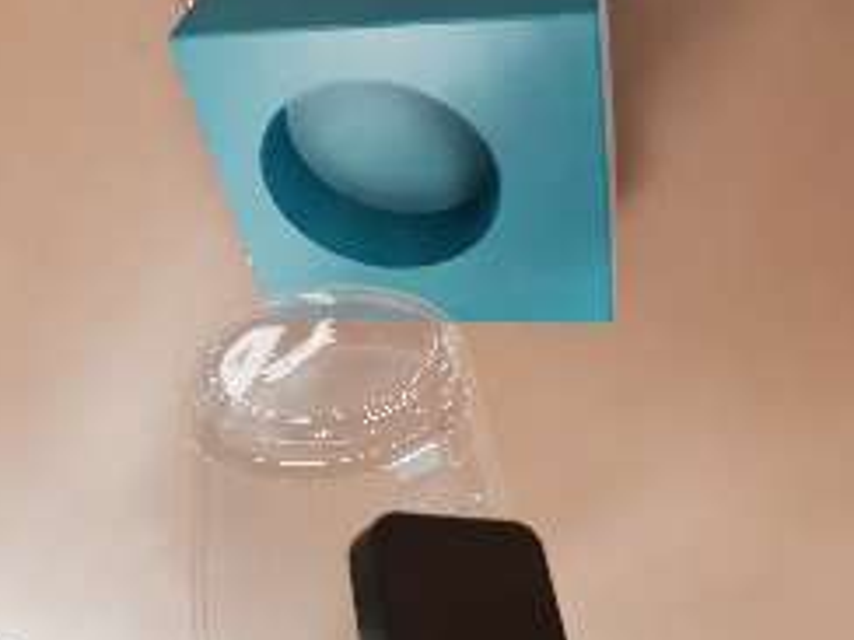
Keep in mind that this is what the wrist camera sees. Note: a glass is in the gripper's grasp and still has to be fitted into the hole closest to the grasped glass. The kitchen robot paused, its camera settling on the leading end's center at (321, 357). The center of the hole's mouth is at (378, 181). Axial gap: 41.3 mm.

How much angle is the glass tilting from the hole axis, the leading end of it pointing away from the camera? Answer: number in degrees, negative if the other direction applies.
-1.4
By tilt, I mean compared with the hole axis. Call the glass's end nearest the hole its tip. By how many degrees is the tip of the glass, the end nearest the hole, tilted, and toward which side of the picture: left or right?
21.7° to the left
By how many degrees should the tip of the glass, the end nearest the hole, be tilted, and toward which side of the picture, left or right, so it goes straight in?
21.7° to the right
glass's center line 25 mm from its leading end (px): (344, 509)
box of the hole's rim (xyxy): [260, 78, 500, 268]
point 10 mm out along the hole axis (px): (366, 218)
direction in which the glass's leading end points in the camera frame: [-0.18, -0.71, 0.68]
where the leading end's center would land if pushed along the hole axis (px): (378, 181)
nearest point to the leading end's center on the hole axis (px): (321, 357)
